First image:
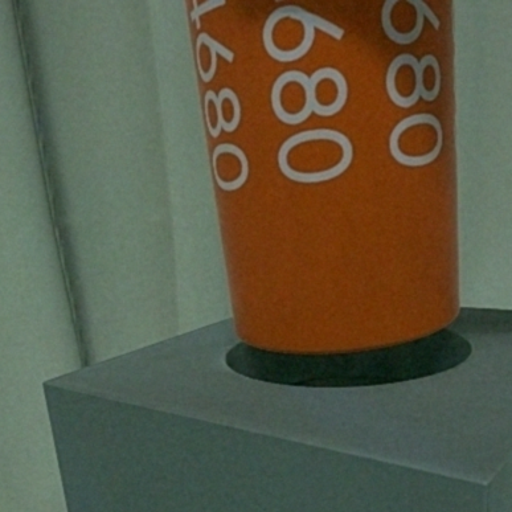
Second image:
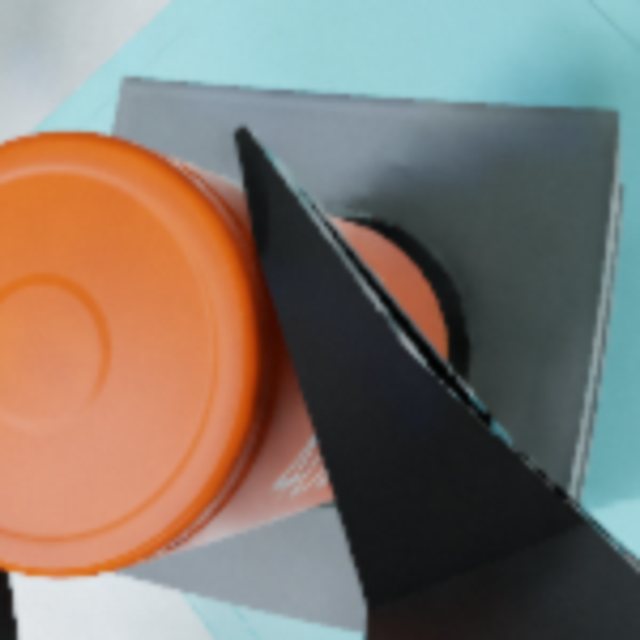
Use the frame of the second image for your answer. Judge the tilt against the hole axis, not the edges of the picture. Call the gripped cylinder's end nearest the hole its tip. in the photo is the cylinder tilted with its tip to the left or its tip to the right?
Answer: right

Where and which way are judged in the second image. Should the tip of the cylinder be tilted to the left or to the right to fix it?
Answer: The tip should be tilted to the left.
